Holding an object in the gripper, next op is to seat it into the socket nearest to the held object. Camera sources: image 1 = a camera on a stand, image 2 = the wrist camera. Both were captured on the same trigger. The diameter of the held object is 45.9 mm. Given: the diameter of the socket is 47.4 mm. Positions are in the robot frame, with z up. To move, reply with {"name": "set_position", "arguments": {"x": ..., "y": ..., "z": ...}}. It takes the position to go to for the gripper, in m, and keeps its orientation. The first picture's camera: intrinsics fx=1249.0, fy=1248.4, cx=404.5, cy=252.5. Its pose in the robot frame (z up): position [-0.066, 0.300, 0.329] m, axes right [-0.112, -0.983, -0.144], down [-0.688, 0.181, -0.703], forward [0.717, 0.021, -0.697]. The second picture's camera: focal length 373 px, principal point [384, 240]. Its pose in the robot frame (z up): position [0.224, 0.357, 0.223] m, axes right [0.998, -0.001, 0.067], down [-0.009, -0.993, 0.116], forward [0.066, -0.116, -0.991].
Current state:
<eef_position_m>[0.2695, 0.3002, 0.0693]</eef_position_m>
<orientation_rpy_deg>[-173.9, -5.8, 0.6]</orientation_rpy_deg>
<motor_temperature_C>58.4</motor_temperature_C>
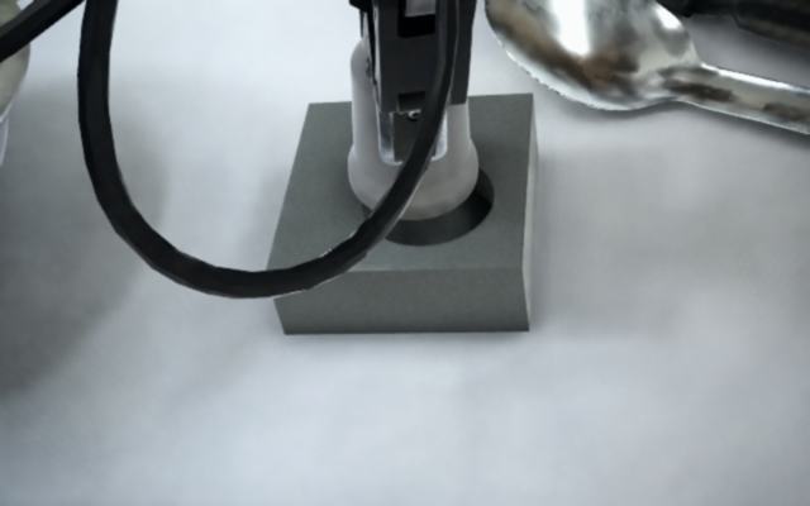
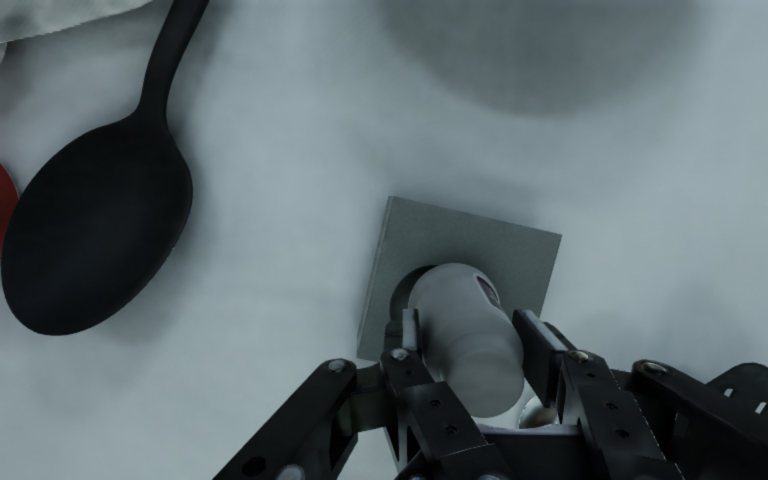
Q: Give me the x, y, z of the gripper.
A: [0.2695, 0.3002, 0.0693]
